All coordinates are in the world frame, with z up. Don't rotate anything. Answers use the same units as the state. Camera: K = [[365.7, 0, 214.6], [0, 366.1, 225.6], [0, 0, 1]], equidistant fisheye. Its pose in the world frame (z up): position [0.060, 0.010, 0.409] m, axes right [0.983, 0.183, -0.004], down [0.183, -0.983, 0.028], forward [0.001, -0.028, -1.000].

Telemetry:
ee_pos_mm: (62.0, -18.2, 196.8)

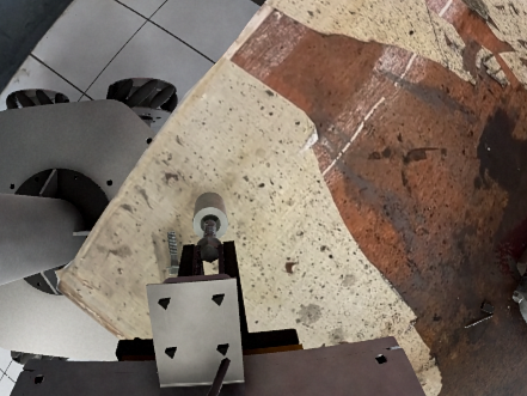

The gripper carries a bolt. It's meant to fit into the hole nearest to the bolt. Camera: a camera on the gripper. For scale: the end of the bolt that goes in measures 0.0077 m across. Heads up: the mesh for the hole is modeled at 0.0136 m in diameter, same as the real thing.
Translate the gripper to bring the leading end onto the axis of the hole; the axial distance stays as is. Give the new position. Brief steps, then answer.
Now at (62.0, -18.2, 196.8)
Move by (0.3, -0.3, -0.1)
x: 62.0 + 0.3 = 62.3
y: -18.2 - 0.3 = -18.5
z: 196.8 - 0.1 = 196.7
Final answer: (62.3, -18.5, 196.7)
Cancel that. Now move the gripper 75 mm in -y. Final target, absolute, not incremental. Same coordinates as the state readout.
(62.0, -93.2, 196.8)
